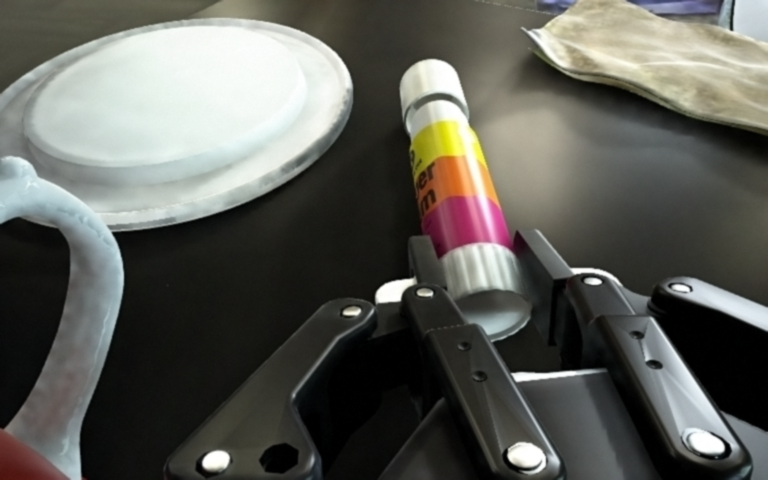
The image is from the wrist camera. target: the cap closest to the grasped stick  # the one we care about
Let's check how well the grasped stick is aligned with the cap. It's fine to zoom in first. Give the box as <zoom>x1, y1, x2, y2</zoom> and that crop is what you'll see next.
<zoom>290, 40, 540, 290</zoom>
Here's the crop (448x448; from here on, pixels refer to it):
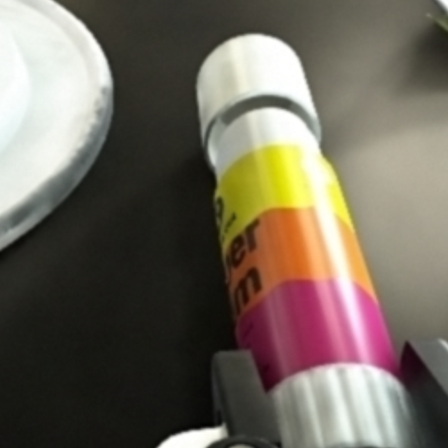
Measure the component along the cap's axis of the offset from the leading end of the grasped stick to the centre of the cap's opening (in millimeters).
5.7 mm
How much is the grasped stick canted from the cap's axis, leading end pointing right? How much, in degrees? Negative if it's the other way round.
-1.2
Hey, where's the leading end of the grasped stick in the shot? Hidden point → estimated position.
(263, 148)
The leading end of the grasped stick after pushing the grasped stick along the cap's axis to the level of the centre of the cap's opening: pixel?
(261, 136)
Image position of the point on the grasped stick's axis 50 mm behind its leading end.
(296, 279)
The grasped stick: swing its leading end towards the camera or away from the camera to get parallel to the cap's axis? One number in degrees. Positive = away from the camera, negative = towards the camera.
-0.4
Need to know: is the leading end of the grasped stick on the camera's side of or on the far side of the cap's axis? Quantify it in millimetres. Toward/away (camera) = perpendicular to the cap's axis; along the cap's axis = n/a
camera's side, 2.1 mm
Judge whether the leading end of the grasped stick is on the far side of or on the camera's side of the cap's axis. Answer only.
camera's side
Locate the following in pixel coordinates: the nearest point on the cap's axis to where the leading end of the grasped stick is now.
(264, 155)
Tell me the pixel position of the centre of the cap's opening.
(261, 143)
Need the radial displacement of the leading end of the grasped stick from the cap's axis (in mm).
2.1 mm
